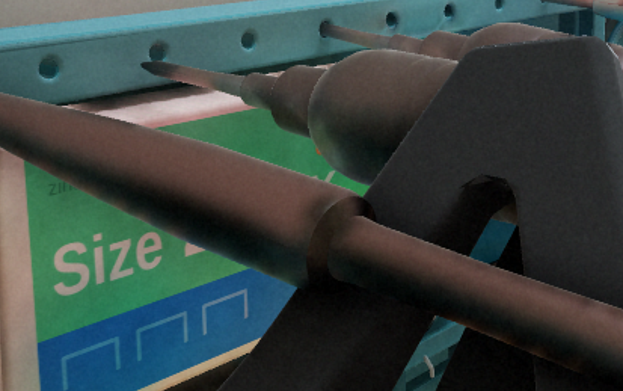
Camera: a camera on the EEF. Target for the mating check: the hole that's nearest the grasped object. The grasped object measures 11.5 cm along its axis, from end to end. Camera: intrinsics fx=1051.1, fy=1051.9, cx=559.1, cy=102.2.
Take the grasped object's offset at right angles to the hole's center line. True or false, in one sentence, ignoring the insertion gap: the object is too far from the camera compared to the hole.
False, it is not too far from the camera.

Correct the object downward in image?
No

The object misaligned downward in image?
Yes
